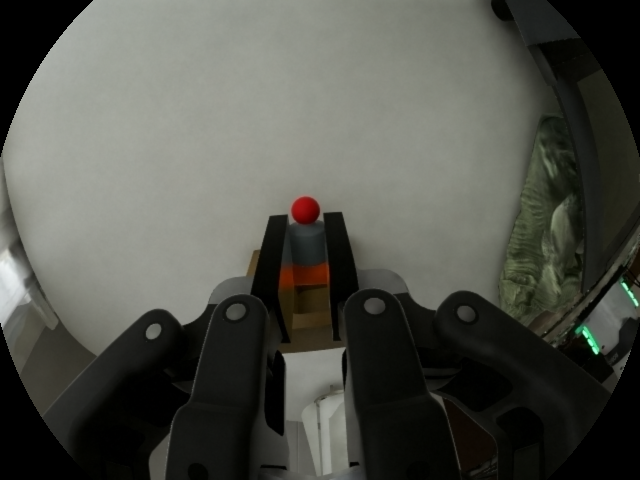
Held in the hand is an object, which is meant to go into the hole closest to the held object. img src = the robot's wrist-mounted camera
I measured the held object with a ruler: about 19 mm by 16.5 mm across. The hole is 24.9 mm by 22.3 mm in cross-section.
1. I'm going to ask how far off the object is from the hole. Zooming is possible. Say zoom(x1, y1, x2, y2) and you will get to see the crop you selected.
zoom(210, 160, 460, 410)
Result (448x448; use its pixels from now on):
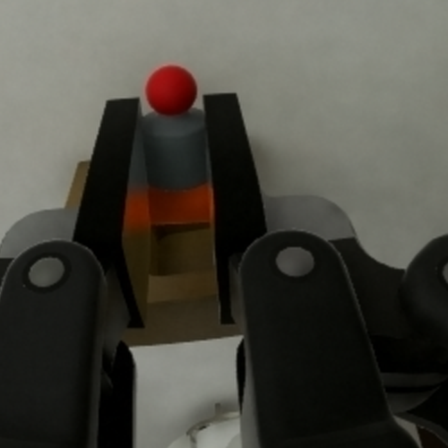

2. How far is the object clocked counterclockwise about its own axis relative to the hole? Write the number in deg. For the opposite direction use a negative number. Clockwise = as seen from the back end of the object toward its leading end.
0

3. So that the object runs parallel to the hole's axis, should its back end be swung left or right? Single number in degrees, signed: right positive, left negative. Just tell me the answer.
-8

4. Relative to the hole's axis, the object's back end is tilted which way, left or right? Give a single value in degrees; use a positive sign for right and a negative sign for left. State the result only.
8

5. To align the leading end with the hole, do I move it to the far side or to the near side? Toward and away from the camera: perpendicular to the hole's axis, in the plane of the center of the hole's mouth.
far side

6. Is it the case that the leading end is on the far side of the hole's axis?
no

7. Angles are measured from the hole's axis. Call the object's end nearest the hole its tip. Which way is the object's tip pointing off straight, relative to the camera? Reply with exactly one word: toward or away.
toward

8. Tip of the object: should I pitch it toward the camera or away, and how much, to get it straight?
Away, 5°
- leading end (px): (181, 201)
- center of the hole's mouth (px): (187, 234)
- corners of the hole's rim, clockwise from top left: (148, 207), (226, 195), (235, 265), (143, 278)
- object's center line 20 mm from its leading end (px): (173, 119)
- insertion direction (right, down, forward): [0.18, 0.81, 0.56]
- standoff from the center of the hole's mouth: 16 mm
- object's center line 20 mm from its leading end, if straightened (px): (159, 126)
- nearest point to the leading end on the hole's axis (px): (173, 188)
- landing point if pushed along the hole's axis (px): (194, 248)
